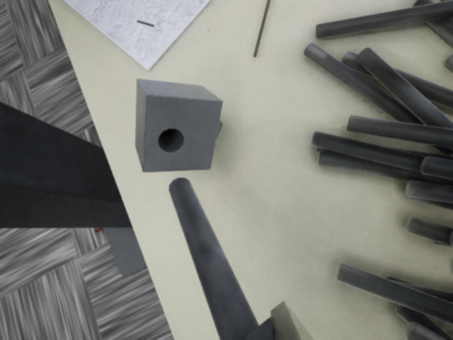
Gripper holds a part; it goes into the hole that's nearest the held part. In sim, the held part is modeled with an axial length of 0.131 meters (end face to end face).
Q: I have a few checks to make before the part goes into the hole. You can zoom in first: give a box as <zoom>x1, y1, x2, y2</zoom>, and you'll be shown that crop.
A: <zoom>90, 100, 230, 240</zoom>
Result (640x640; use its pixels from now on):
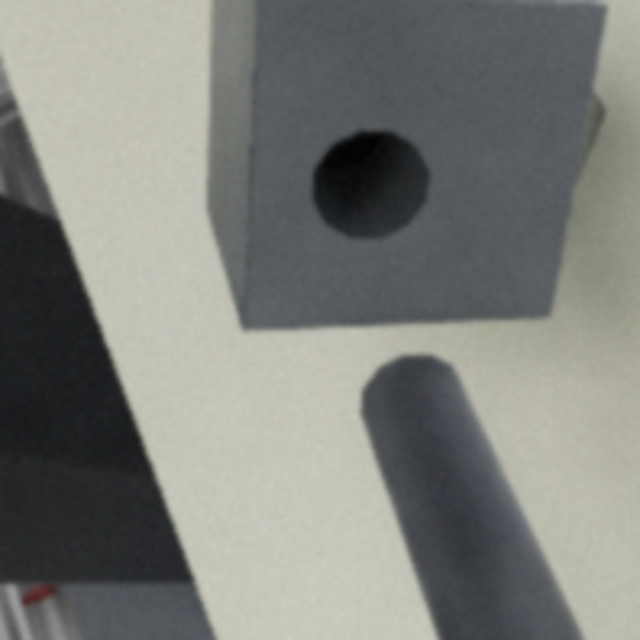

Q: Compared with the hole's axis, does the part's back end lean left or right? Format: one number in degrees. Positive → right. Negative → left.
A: -2

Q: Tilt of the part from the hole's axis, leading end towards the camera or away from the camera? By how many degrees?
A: away, 1°

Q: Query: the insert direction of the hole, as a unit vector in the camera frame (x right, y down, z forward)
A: [-0.40, -0.50, 0.77]

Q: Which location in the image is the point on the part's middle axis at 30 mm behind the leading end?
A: (486, 578)

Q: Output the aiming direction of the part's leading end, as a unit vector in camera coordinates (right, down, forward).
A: [-0.37, -0.50, 0.78]

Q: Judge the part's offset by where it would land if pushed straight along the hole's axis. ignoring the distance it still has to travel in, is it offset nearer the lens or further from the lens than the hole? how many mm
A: further from the lens, 14.2 mm

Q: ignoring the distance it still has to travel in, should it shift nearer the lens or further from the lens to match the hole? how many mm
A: nearer the lens, 14.2 mm

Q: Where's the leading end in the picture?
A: (408, 390)

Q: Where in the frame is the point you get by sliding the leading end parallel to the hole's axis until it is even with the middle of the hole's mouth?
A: (368, 306)

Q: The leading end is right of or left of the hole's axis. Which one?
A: left

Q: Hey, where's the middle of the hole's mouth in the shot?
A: (371, 186)
